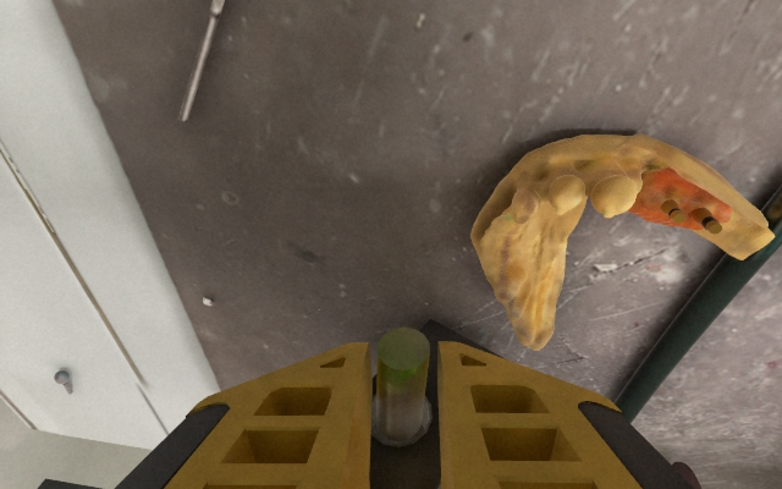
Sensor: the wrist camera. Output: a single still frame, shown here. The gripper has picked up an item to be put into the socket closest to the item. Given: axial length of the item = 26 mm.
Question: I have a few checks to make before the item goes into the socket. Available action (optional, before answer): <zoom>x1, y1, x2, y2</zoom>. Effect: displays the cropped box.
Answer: <zoom>280, 299, 470, 489</zoom>
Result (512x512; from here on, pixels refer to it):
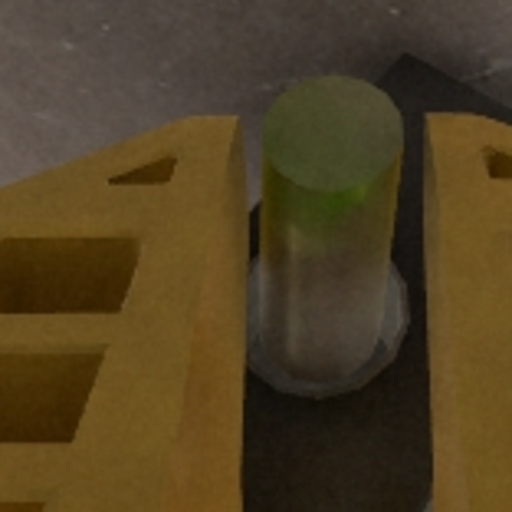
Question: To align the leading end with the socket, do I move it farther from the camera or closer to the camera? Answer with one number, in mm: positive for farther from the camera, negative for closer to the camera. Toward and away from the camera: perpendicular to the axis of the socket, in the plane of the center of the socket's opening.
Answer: +3.3
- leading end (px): [320, 323]
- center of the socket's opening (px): [319, 307]
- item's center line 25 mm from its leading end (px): [329, 143]
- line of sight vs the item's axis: 32°
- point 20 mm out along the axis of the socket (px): [324, 172]
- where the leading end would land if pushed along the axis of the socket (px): [319, 339]
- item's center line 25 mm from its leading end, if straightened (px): [326, 143]
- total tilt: 0°
